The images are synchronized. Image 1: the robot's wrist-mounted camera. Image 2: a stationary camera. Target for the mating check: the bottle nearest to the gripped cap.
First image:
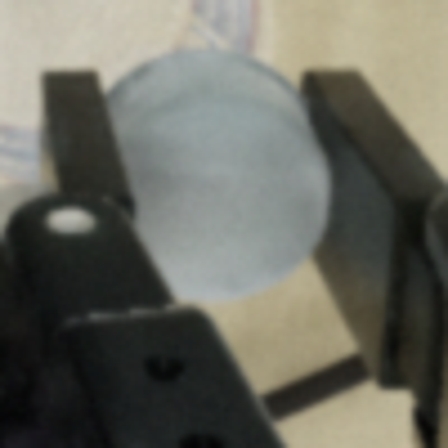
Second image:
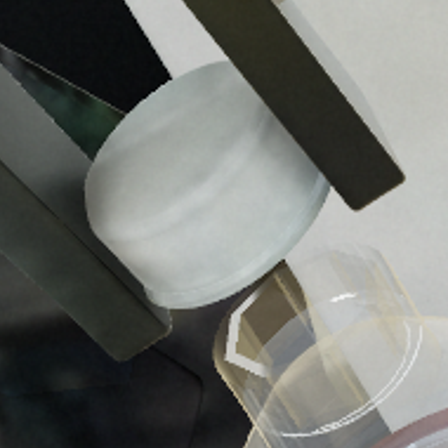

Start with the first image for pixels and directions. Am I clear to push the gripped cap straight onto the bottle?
Not yet. Swing the gripped cap's rear end 7° to the right and 7° toward the top of the picture, pivoting on its leading end. Then slide it straight on.

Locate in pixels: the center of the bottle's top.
[163, 112]

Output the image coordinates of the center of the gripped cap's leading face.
[199, 156]

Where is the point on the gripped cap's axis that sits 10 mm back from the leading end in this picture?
[213, 195]

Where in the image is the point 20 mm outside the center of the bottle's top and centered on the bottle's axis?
[208, 163]

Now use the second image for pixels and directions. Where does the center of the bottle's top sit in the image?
[300, 310]

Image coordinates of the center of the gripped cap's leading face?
[232, 208]

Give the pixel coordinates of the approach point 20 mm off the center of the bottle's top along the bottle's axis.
[224, 189]

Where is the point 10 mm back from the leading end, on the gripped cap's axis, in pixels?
[182, 153]

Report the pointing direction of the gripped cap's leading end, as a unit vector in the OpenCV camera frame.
[0.55, 0.67, 0.50]

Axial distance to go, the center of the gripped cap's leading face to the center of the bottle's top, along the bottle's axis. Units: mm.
17 mm

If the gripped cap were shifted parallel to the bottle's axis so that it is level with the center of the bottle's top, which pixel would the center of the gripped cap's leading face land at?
[298, 312]

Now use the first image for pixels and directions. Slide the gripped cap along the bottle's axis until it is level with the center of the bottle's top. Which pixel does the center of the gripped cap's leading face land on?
[160, 113]

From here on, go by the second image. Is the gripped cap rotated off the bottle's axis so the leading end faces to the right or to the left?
right

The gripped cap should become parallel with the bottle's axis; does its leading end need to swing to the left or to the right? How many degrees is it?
left, 8°
